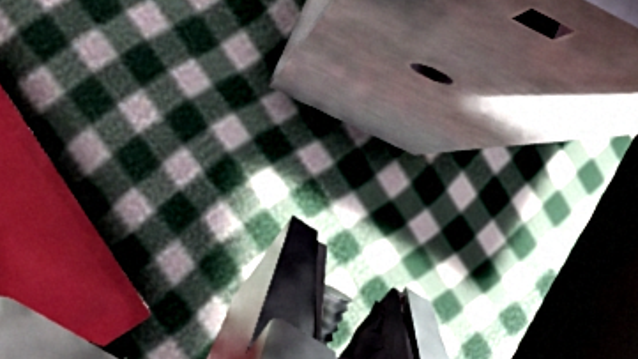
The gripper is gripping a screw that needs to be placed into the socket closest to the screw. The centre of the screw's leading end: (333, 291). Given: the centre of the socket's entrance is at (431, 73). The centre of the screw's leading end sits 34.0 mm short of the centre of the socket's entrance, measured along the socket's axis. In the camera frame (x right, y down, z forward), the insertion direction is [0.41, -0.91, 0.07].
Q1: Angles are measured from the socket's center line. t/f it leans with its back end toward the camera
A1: false
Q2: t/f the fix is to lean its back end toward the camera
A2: true
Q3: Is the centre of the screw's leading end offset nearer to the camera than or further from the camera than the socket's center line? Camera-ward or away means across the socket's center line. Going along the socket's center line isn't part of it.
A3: further
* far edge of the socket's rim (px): (429, 78)
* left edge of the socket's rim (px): (409, 64)
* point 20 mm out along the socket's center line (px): (375, 201)
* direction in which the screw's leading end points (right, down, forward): [0.45, -0.89, -0.06]
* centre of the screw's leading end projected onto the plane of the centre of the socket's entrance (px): (428, 76)
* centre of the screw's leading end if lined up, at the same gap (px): (334, 292)
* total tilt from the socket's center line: 8°
